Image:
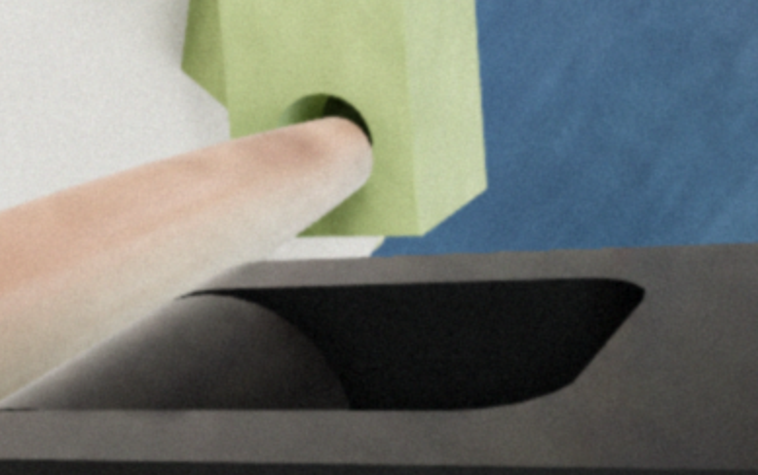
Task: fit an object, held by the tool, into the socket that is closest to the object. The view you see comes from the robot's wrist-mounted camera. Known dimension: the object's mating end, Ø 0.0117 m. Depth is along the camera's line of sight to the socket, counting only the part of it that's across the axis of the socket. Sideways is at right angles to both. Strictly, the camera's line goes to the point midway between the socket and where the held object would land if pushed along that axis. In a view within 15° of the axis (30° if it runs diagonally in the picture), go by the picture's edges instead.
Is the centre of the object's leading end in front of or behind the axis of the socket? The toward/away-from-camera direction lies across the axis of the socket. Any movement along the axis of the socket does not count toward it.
In front

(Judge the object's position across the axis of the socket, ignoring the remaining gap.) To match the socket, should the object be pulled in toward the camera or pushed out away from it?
Pushed out

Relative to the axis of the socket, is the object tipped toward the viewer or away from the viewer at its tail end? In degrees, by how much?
Away, 6.5 degrees

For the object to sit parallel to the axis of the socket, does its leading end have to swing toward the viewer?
No
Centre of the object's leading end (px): (341, 153)
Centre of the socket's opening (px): (322, 145)
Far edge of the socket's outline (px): (278, 166)
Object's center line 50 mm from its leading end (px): (115, 257)
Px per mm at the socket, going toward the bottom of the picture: 8.4
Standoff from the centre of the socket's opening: 2.4 mm
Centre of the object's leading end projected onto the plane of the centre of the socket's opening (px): (348, 150)
